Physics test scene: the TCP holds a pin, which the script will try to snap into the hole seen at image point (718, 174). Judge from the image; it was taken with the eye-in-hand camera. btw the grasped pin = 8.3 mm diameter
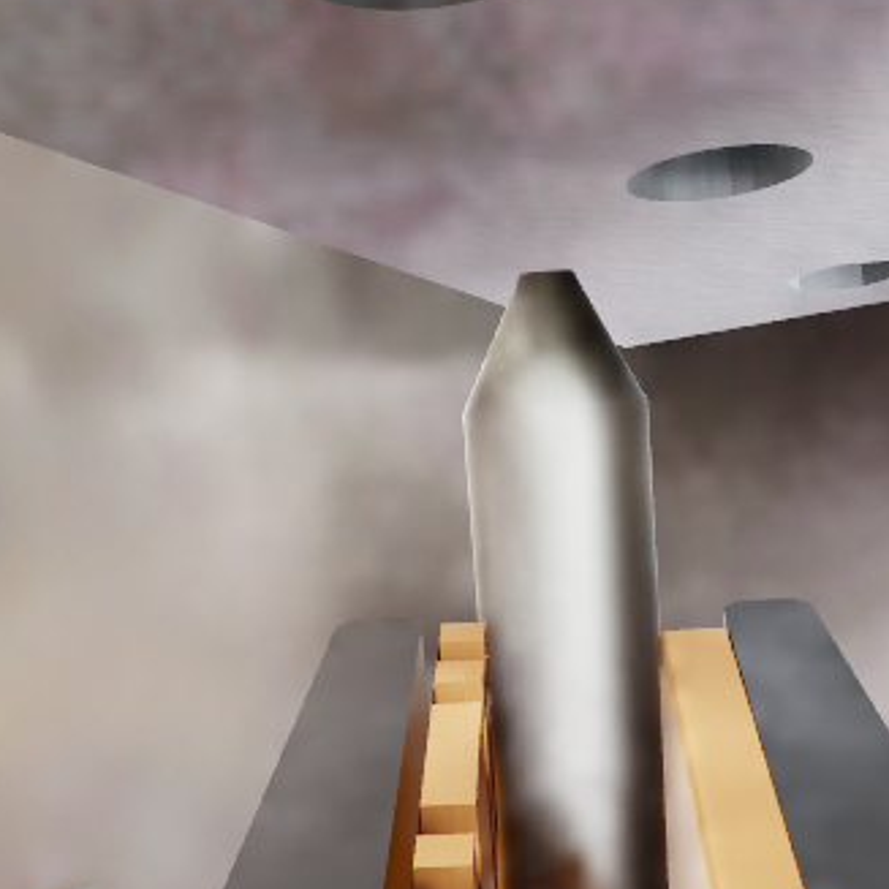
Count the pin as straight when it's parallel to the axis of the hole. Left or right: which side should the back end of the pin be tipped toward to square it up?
Right

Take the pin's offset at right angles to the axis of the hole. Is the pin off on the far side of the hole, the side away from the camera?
No

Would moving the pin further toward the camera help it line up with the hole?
No

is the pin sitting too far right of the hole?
no

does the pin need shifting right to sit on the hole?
yes

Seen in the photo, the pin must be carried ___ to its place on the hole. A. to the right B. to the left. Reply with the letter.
A

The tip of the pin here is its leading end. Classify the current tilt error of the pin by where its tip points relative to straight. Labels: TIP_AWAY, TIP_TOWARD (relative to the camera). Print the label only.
TIP_TOWARD

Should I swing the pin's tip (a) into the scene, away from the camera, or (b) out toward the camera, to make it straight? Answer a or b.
a

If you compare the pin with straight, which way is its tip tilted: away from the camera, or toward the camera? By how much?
Toward the camera, 9.1 degrees
